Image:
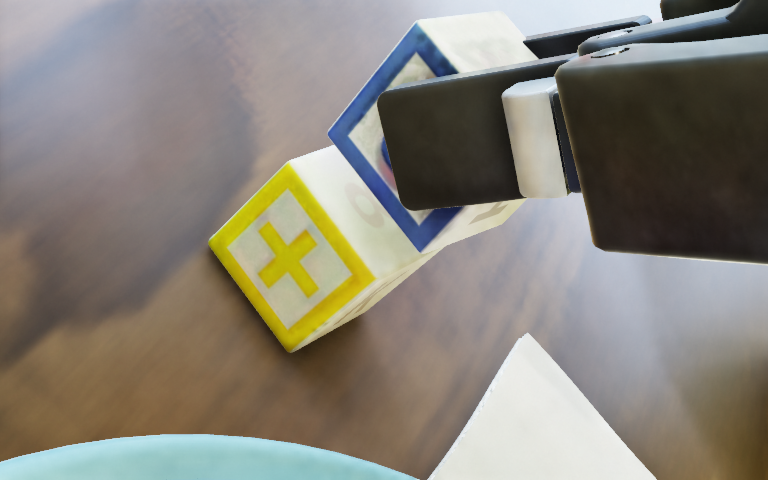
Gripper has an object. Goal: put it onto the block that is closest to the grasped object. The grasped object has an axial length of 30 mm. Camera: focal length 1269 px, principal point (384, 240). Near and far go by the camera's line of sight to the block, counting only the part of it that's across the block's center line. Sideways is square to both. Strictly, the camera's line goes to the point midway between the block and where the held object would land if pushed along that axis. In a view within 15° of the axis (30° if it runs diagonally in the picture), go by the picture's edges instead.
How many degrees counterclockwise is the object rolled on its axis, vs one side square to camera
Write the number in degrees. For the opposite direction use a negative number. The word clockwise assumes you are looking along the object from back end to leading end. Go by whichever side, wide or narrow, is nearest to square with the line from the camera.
-18
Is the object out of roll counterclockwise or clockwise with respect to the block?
Clockwise
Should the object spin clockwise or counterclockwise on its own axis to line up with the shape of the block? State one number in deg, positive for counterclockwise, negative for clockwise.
6
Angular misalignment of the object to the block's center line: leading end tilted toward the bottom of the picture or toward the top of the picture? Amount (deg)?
Down, 6°
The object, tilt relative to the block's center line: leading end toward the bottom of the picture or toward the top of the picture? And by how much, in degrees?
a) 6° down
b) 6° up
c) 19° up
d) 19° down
a
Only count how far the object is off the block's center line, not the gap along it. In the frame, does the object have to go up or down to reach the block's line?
It has to go up in the frame.
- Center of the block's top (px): (374, 201)
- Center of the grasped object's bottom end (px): (415, 181)
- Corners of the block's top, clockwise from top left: (288, 159), (367, 128), (453, 240), (380, 282)
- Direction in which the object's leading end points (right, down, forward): [-0.56, 0.61, 0.56]
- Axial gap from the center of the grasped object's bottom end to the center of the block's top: 10.4 mm
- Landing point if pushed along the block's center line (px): (382, 211)
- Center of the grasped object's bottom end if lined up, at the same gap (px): (407, 171)
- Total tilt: 6°
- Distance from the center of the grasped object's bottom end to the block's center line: 2.5 mm
